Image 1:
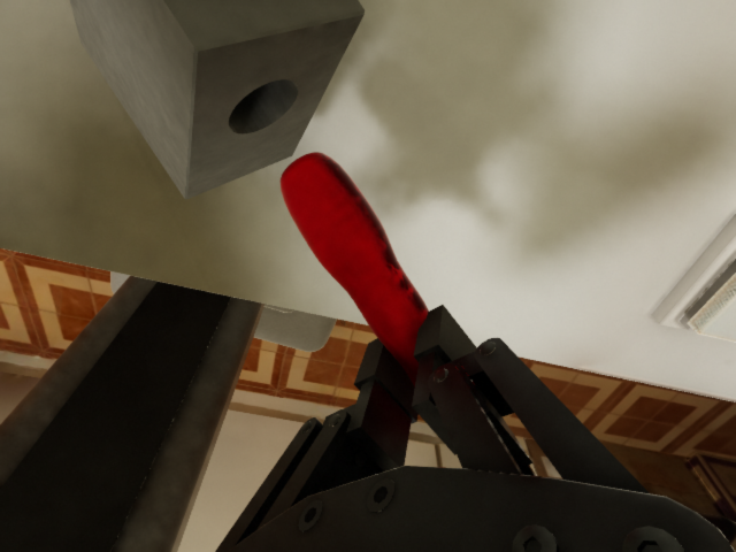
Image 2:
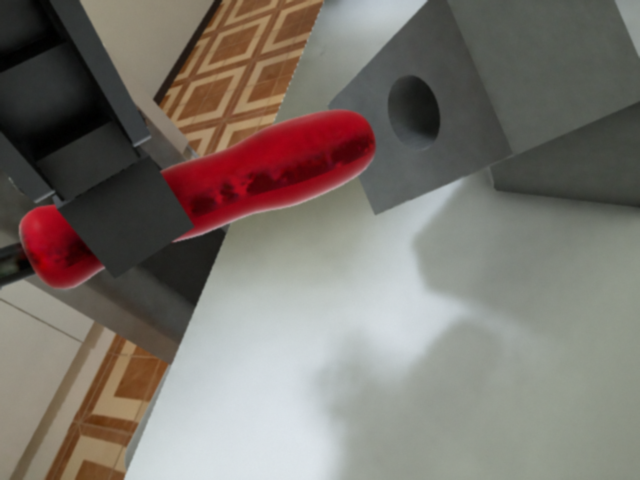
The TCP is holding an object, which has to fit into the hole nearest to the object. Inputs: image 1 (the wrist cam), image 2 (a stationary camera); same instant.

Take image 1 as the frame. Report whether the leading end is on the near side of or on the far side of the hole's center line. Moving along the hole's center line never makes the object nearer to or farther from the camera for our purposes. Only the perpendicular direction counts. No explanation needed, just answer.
Far side

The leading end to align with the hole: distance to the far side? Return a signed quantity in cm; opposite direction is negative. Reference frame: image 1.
-0.27

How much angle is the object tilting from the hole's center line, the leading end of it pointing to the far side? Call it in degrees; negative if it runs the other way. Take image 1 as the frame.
-1
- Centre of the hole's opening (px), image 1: (264, 108)
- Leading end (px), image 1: (298, 161)
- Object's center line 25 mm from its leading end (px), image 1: (349, 241)
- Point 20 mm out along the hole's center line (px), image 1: (307, 174)
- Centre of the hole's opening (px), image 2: (412, 113)
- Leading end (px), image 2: (365, 136)
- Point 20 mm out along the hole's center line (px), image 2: (353, 133)
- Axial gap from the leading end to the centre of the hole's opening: 1.52 cm
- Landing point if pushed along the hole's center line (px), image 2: (408, 121)
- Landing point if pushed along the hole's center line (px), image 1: (266, 112)

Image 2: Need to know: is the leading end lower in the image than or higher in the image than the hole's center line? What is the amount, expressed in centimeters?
0.16 cm lower

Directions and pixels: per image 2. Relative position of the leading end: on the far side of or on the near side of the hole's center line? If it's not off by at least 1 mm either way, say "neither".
Far side

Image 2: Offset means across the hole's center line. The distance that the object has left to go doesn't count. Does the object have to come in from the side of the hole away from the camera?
Yes
